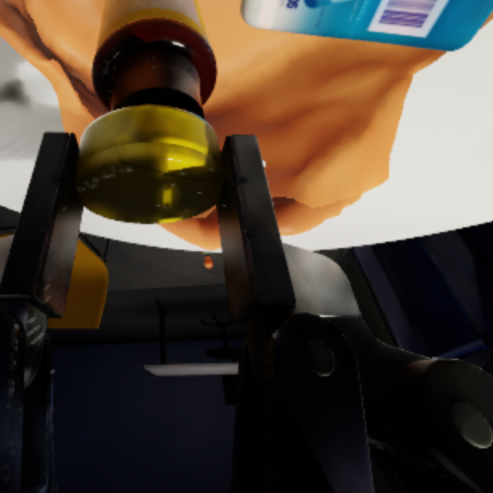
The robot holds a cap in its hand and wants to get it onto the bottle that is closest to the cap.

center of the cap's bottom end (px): x=148, y=150
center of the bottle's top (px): x=157, y=125
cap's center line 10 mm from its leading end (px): x=149, y=181
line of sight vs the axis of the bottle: 45°
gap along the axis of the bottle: 17 mm
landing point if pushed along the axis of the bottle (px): x=147, y=111
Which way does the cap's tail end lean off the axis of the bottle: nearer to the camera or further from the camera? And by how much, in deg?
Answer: 7° further
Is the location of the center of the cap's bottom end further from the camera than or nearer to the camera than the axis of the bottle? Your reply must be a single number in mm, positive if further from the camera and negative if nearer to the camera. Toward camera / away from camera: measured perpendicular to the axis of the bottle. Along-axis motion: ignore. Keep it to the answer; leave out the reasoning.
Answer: -7
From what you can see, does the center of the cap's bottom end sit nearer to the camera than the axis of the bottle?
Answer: yes
